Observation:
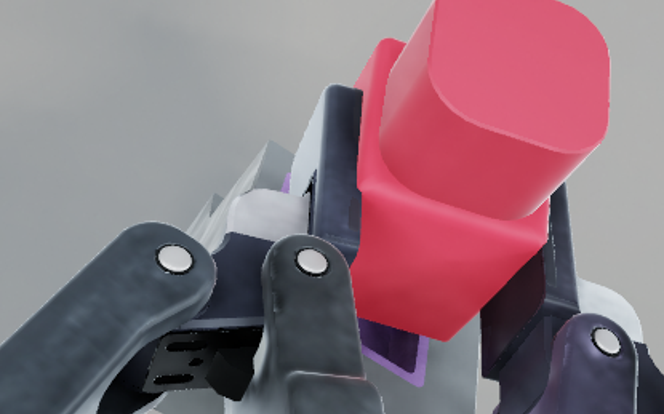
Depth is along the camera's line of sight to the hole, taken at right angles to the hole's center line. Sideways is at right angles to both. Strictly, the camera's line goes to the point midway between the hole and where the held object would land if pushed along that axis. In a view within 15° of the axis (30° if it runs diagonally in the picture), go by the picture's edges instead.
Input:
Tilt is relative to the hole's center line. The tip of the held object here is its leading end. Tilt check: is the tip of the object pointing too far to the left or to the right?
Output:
right
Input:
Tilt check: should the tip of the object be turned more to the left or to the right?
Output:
left
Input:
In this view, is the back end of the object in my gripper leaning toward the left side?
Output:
Yes
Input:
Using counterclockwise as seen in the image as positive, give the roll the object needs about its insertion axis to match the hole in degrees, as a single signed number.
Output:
-10
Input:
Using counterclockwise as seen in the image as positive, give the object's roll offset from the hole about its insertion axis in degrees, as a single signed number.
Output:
10
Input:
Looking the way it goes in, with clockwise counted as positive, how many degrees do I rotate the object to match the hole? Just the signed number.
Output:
+10
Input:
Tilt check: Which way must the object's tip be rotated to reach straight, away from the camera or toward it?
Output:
The tip must be rotated 22° toward the camera.
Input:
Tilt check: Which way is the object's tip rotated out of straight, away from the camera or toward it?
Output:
The tip is rotated 22° away from the camera.
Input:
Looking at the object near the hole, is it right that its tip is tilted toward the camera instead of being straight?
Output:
No
